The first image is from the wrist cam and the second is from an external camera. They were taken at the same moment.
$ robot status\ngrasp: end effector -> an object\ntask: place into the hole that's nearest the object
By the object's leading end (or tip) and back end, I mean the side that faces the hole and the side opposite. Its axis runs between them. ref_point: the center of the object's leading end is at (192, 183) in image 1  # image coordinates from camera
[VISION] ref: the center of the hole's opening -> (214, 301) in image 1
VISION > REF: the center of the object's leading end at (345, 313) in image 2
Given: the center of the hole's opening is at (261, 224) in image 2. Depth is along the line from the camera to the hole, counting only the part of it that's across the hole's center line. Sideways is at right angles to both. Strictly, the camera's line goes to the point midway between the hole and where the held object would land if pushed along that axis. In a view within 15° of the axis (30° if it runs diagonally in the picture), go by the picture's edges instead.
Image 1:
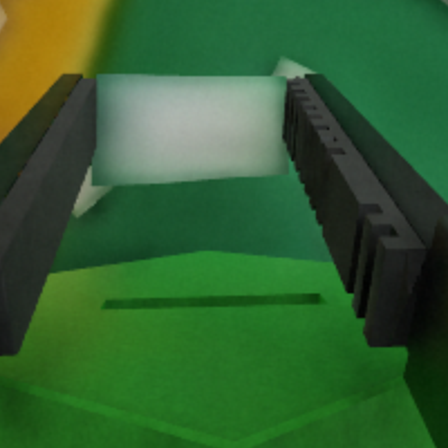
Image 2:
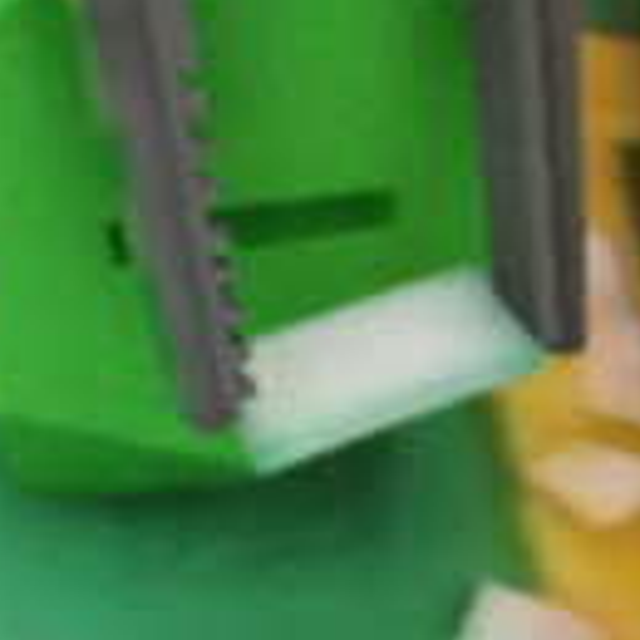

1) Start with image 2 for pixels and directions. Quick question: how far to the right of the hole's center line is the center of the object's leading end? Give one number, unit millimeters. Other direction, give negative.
2.2
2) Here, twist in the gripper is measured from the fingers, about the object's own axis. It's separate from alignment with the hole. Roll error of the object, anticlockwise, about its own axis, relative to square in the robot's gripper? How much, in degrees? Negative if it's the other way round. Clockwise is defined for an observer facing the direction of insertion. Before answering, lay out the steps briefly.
Across its leading end, its midline runs from (203, 360) to (475, 271)
Square in the fingers, that would run from (199, 340) to (474, 289)
So it's rolled about 9° anticlockwise
=> 9
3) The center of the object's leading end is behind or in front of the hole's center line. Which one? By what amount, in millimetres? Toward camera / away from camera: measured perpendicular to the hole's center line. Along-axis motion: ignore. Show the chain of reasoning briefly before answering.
Image 2: leading end at (345, 313), hole at (261, 224)
Image 1: leading end at (192, 183), hole at (214, 301)
Let g be the gap along the axis, d the offset away from image 2's camera, and s the offset to the right in image 2
s ≈ 2.2 mm
In image 2 it looks 14.7 mm out along the axis: 0.53 g + 0.85 d - 0.01 s = 14.7
In image 1 it looks 21.5 mm out along the axis: 0.96 g + 0.25 d - 0.16 s = 21.5
Solving: g = 21.8 mm, d = 3.7 mm
=> 3.7 mm behind
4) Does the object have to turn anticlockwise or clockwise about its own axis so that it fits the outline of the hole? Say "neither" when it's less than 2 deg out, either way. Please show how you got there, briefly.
Across its leading end, its midline runs from (203, 360) to (475, 271)
Matched to the hole, that would run from (199, 340) to (474, 290)
So it's rolled about 9° anticlockwise
=> Clockwise
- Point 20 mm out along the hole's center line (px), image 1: (212, 193)
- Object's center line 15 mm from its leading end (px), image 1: (191, 104)
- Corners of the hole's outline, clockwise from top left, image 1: (105, 299), (319, 293), (328, 303), (99, 310)
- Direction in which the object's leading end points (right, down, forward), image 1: [0.02, 1.00, -0.06]
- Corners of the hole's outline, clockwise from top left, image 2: (104, 222), (397, 186), (395, 227), (112, 267)
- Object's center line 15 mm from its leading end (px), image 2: (392, 381)
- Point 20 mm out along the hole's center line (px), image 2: (312, 297)
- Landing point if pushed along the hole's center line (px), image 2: (287, 234)
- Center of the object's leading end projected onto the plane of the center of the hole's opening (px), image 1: (194, 298)
